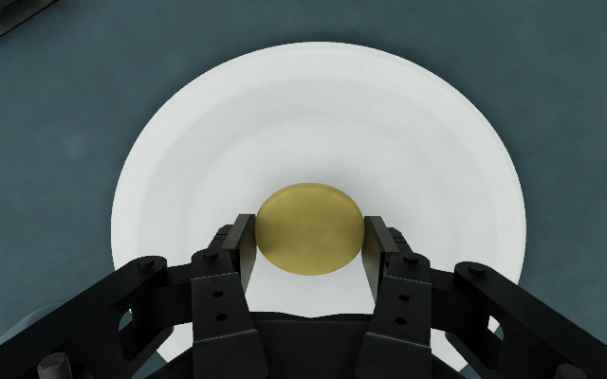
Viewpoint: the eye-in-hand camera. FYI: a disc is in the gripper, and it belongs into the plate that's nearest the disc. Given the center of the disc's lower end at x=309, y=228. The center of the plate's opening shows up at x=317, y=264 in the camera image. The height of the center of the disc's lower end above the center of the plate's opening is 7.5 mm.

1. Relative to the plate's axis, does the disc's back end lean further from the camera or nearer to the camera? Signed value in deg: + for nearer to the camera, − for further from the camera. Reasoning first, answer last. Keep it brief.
If it were straight, the disc would be seen about 23° from end-on
It's seen about 38° from end-on
Its back end leans 38 - 23 = 15° further from the camera, so its leading end points nearer to the camera
=> -15

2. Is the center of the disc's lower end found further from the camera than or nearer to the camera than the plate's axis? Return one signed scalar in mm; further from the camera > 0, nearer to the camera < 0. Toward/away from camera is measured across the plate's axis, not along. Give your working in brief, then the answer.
Leading end at x=309, y=228, plate at x=317, y=264
Gap along the axis ≈ 7.5 mm
Pushed straight in, it lands at x=309, y=221
Its miss has a component of 43.0 px nearer to the camera
Scale that way ≈ 1.9 px/mm
Offset = 43.0 / 1.9 = 22.6 mm
=> -22.6

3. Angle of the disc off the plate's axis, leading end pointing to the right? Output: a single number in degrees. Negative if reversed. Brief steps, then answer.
Leading end at x=309, y=228
10 mm back along its center line: x=309, y=242
If it were straight, that would be at x=309, y=237
The difference has a component of 0.6 px to the left
At about 2.34 px/mm, that's 0.6 / 2.34 = 0.3 mm
Its back end leans asin(0.3 / 10) = 2° that way, so its leading end points to the right
=> 2

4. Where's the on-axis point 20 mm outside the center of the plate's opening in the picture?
x=318, y=287

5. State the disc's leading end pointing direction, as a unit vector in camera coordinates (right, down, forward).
[0.02, -0.52, 0.85]

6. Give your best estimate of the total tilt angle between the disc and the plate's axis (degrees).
15°
